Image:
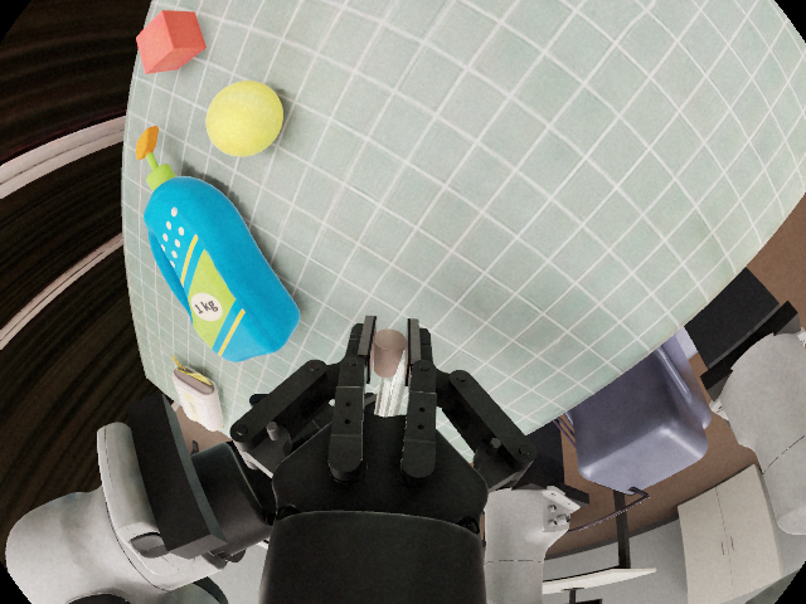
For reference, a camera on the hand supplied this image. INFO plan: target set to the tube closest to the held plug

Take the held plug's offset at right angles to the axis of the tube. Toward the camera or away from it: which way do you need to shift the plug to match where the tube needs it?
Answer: Away
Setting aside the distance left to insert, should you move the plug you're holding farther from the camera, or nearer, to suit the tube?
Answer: Farther
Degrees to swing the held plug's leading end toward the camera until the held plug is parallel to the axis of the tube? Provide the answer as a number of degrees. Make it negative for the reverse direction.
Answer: -3
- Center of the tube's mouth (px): (395, 372)
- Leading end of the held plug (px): (385, 369)
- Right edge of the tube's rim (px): (407, 374)
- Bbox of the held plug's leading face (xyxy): [373, 360, 397, 378]
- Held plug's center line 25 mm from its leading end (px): (389, 342)
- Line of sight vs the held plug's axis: 42°
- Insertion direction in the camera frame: [-0.15, 0.77, 0.62]
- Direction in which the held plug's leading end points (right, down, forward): [-0.14, 0.80, 0.58]
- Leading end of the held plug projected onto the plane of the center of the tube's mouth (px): (384, 373)
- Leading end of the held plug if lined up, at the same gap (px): (396, 367)
